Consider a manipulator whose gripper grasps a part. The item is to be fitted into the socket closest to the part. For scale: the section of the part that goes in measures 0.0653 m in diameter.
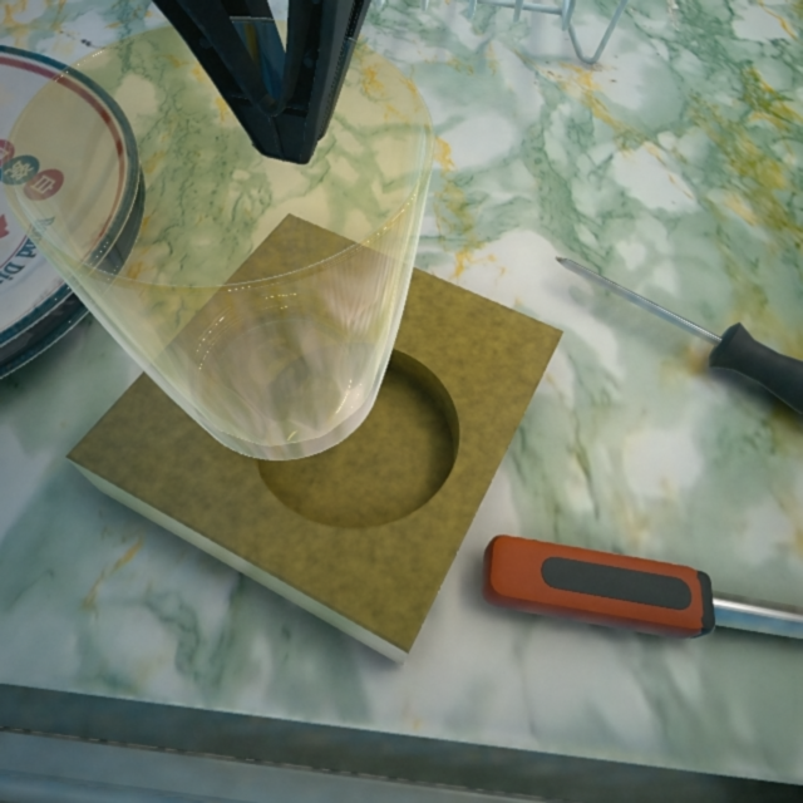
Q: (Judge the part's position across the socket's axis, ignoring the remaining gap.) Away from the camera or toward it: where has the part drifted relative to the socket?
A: Away from it

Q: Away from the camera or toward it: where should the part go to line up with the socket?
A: Toward it

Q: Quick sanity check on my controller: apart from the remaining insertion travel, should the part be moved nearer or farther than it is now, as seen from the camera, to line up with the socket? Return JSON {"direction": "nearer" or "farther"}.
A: {"direction": "nearer"}

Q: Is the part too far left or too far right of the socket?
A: left

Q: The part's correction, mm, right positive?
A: 20.0 mm

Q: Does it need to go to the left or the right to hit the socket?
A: right
